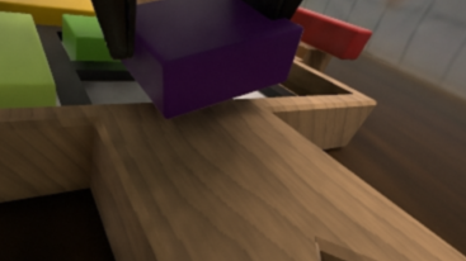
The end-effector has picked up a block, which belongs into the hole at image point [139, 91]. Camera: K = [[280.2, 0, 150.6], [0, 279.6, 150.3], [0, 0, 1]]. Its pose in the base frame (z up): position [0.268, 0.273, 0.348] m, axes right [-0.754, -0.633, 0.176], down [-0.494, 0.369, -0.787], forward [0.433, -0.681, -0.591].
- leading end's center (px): (194,69)
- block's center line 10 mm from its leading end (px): (197,22)
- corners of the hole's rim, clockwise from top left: (74,69), (163,70), (210,116), (101,124)
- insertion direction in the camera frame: [-0.18, 0.79, 0.59]
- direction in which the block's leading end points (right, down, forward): [0.05, 0.70, 0.71]
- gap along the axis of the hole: 13.5 mm
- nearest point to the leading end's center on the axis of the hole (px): (147,43)
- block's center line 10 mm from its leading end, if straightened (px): (208,21)
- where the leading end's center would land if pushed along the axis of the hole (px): (180,121)
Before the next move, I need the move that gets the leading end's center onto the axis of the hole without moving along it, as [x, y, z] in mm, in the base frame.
[16.5, -2.9, 0.0]
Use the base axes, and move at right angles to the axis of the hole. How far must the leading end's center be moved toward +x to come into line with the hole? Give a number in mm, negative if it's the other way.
16.5
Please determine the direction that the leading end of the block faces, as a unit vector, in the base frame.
[-0.08, -0.26, -0.96]
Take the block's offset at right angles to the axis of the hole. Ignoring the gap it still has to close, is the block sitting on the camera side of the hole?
Yes
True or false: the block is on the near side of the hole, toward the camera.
True
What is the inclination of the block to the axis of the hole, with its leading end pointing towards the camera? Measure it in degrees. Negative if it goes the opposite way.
-10
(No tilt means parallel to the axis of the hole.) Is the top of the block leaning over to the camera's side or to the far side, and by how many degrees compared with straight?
To the camera's side, 10 degrees.
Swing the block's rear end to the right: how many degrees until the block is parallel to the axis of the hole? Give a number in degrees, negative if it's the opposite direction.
12
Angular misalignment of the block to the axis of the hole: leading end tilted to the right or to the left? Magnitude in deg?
right, 12 deg
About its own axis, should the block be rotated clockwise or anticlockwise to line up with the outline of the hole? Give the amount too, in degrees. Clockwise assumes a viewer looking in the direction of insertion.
clockwise, 1 deg
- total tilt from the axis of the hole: 16 deg
